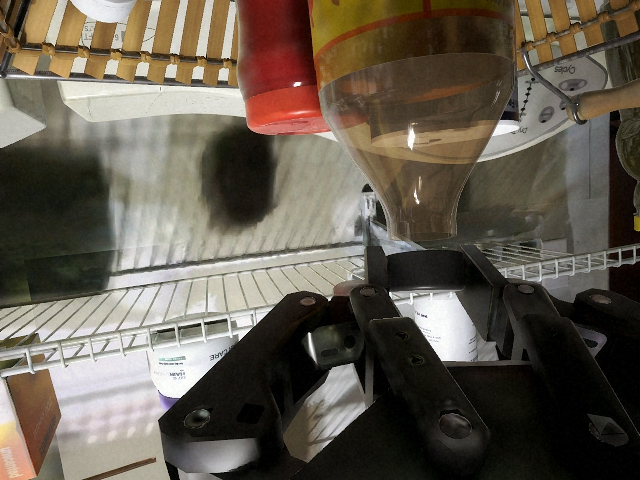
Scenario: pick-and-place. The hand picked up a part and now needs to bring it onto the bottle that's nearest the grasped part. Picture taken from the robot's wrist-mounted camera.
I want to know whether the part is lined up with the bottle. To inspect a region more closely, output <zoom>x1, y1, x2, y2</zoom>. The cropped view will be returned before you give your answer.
<zoom>360, 190, 510, 340</zoom>
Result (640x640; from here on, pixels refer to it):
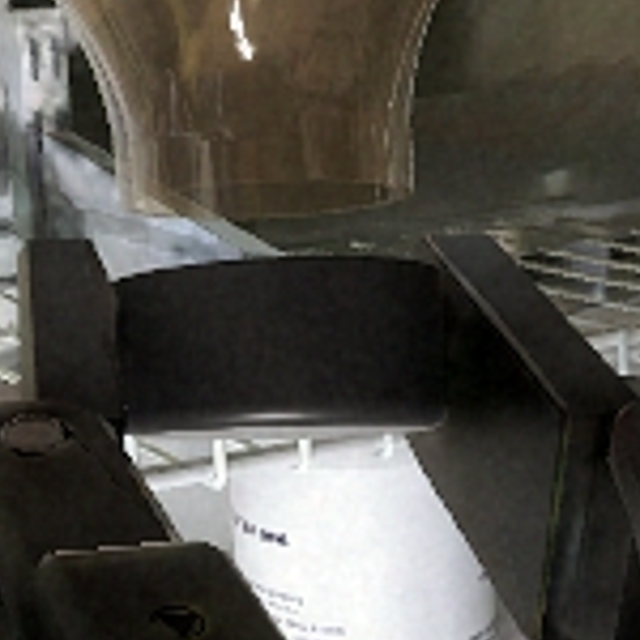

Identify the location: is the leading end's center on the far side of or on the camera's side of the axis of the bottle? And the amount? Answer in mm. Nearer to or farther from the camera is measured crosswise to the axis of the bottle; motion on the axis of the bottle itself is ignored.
Unclear from this view: probably between 7 mm to the camera's side and 6 mm to the far side. A closer look or another angle would help.

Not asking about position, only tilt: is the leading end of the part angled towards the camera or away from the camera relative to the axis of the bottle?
Away

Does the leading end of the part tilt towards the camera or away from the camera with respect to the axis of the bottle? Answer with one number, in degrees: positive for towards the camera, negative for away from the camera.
-18

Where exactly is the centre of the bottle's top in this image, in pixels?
(264, 198)

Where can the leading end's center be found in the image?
(267, 279)

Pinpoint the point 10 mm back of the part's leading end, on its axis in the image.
(274, 388)

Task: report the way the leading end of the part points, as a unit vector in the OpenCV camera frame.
[-0.02, -0.98, 0.18]

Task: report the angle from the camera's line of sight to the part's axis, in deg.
83°

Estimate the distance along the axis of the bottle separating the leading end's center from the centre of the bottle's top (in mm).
7 mm

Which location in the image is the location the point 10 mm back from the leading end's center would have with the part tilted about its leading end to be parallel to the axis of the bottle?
(272, 385)

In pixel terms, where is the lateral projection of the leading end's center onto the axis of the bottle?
(268, 277)

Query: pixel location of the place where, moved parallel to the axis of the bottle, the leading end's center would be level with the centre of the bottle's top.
(263, 199)
